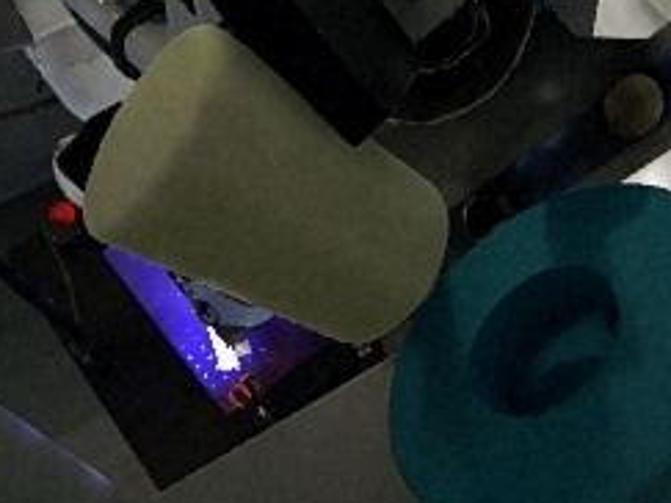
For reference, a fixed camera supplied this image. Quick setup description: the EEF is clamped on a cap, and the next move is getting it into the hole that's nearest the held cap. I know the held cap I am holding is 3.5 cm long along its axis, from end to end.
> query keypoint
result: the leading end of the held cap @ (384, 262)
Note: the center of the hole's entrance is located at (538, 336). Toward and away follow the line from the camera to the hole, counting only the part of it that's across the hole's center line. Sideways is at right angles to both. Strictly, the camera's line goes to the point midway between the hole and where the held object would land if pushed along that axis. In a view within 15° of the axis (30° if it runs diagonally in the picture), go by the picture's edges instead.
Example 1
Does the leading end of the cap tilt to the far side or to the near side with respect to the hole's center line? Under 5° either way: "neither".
Far side
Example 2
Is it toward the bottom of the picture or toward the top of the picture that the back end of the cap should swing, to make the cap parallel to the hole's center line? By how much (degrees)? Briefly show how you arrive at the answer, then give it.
Leading end at (384, 262)
30 mm back along its center line: (189, 141)
If it were straight, that would be at (207, 101)
The difference has a component of 39.1 px toward the bottom of the picture
At about 9.17 px/mm, that's 39.1 / 9.17 = 4.3 mm
Its back end leans asin(4.3 / 30) = 8° that way, so its leading end points toward the top of the picture
Final answer: Up, 8°
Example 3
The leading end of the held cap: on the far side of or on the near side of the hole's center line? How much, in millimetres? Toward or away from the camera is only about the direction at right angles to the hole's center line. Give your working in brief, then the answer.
Leading end at (384, 262), hole at (538, 336)
Gap along the axis ≈ 26.8 mm
Pushed straight in, it lands at (490, 357)
Its miss has a component of 20.2 px to the far side
Scale that way ≈ 4.16 px/mm
Offset = 20.2 / 4.16 = 4.9 mm
Final answer: Far side, 4.9 mm
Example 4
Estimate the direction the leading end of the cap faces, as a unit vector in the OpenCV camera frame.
[0.60, 0.34, 0.72]
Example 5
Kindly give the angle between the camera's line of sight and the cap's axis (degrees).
54°
